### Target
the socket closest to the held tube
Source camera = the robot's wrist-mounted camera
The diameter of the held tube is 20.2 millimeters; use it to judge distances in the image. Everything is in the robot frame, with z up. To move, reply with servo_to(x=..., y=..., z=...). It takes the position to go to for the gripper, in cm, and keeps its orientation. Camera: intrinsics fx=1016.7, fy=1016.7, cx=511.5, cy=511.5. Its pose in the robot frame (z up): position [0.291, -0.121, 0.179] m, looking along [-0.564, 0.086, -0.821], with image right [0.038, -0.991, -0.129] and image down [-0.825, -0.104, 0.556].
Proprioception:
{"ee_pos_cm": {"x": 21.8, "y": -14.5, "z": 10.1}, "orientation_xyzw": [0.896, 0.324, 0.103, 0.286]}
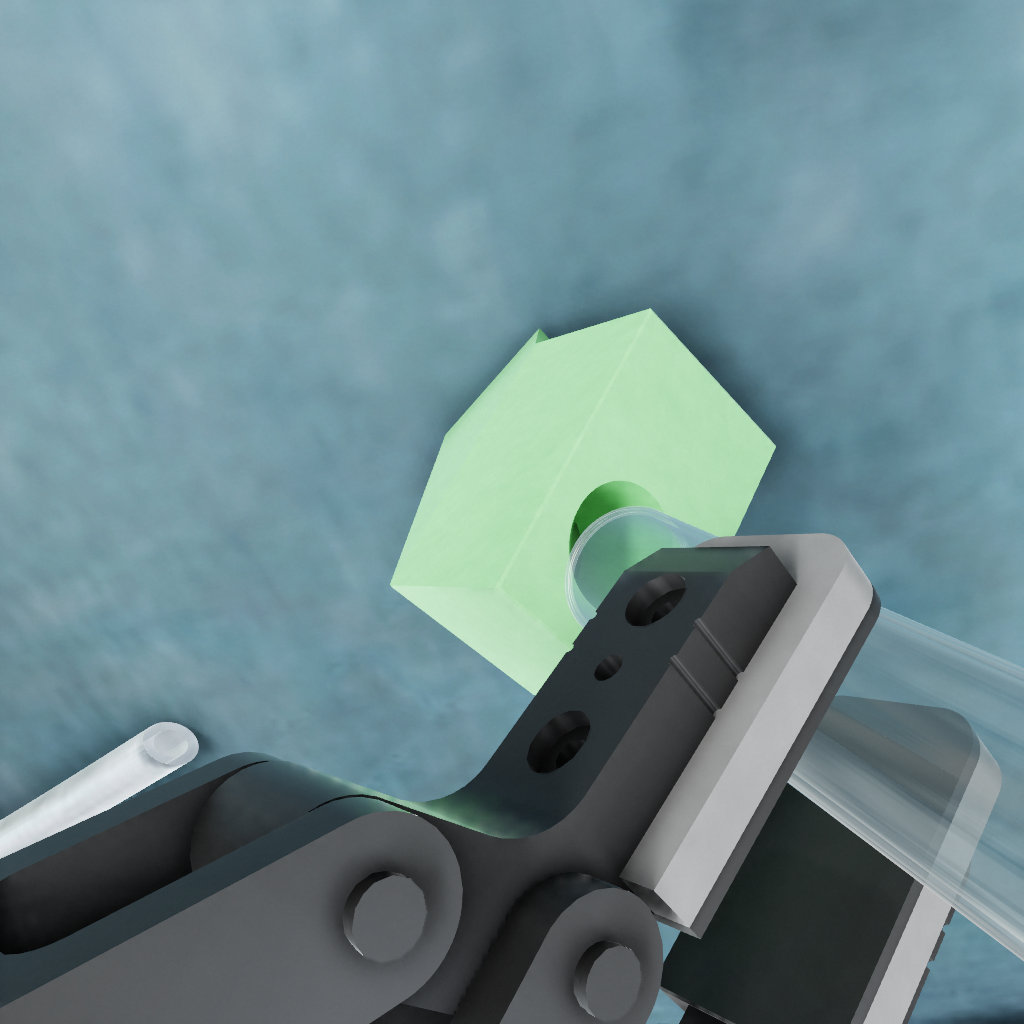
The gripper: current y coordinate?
-14.5 cm
